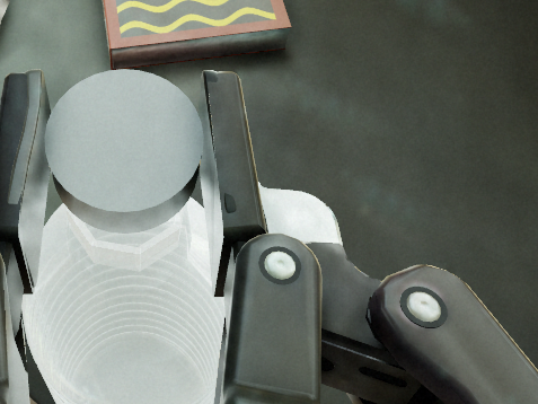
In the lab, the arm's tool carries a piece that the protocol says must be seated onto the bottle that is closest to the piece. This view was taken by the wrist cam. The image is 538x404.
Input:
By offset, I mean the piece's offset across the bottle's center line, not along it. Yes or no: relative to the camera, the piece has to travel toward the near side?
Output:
Yes

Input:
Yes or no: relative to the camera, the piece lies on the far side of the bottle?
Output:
Yes

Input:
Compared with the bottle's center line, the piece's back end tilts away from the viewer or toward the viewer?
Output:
toward

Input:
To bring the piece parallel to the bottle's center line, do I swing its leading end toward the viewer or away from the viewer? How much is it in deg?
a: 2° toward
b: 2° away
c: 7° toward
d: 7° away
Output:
c
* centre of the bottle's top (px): (126, 198)
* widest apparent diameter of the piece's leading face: 147 px
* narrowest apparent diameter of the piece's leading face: 134 px
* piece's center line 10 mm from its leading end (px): (123, 141)
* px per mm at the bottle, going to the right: 4.9
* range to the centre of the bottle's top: 14.0 cm
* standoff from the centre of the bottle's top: 4.4 mm
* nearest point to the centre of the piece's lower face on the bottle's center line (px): (125, 187)
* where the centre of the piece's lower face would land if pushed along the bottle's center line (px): (125, 173)
